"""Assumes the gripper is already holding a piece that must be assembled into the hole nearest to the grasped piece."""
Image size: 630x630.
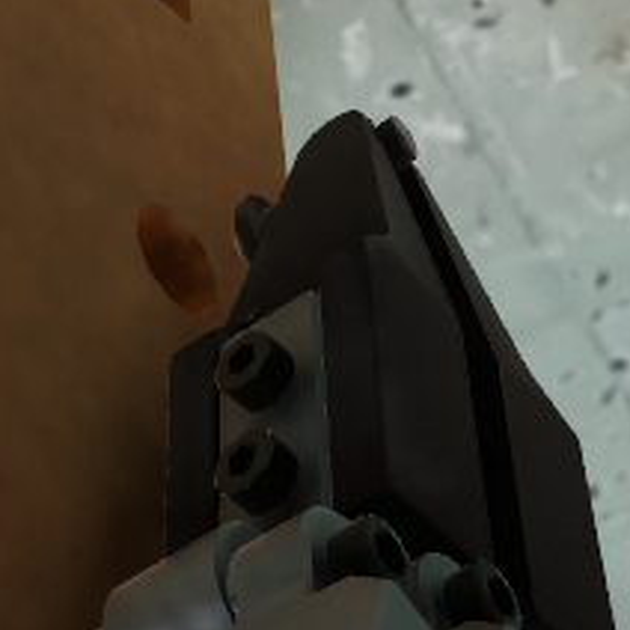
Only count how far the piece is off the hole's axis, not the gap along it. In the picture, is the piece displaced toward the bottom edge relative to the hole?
Yes

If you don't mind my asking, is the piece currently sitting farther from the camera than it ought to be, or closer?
farther

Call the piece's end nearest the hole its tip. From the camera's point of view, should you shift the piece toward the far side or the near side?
The near side
